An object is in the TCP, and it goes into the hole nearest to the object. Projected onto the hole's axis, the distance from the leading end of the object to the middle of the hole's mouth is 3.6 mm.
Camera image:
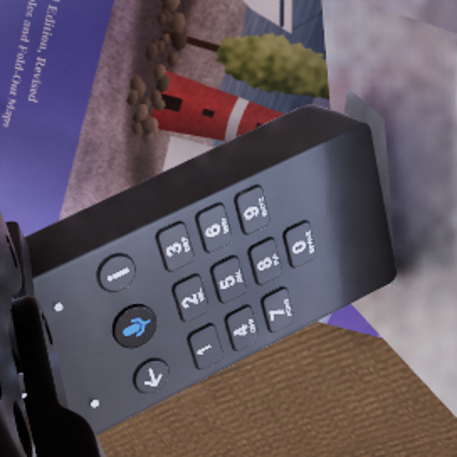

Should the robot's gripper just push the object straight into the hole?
Not yet. Tilt the object's rear end 11.0 degrees up in the image and 7.3 degrees away from the camera, pivoting on its leading end. Move the object 1 mm down in the image and 4 mm away from the camera. Then guide it straight in.
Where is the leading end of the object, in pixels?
(358, 187)
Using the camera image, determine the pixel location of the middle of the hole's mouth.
(367, 188)
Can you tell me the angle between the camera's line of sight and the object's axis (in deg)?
61.3
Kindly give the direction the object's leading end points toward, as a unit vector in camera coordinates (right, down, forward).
[0.89, -0.40, 0.22]
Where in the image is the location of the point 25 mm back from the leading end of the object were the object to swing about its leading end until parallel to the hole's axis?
(260, 212)
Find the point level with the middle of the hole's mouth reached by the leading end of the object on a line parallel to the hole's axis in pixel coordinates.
(372, 184)
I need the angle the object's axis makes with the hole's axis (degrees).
13.2
